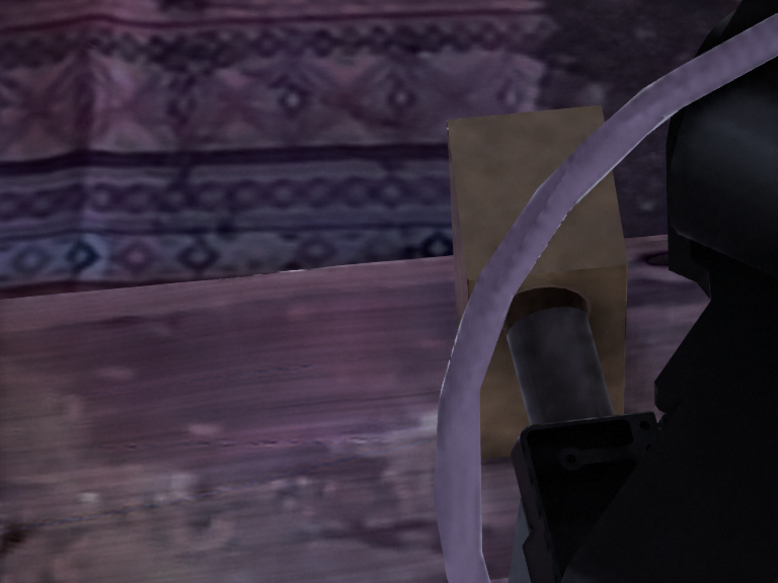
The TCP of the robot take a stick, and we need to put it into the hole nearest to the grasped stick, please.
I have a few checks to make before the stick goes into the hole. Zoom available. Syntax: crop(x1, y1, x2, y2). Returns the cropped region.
crop(420, 230, 640, 450)
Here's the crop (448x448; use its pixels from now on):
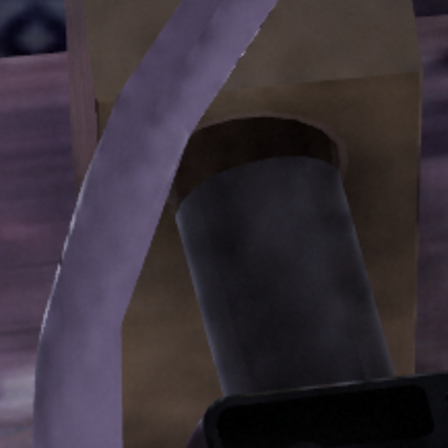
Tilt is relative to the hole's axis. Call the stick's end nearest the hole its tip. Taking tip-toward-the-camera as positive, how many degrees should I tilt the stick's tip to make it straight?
-8.2 degrees
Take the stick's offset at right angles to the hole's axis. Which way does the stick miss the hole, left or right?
right
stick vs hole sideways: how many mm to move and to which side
0.6 mm, left
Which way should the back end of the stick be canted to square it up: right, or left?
It should be canted left.
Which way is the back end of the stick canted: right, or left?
It's canted right.
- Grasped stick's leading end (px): (258, 199)
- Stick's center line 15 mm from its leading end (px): (285, 295)
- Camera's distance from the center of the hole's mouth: 87.3 cm
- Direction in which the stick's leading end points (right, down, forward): [-0.22, -0.85, 0.48]
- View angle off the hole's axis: 54.2 degrees
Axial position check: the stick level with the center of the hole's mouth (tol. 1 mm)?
No
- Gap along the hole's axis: 6.2 mm
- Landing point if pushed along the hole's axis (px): (253, 163)
